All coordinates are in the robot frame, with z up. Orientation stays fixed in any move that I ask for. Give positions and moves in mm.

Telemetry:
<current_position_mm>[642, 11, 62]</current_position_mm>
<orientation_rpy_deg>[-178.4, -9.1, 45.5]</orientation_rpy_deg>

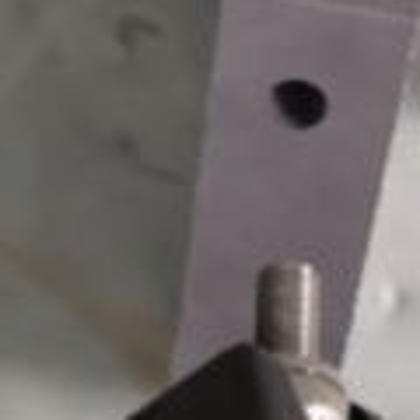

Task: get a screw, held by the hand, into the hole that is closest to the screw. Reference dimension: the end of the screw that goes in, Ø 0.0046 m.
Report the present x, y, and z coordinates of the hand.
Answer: [642, 11, 62]
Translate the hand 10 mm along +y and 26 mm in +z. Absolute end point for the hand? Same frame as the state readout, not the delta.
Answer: [642, 21, 88]
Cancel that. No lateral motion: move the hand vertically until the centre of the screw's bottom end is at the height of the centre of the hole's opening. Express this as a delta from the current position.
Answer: [0, 0, -21]
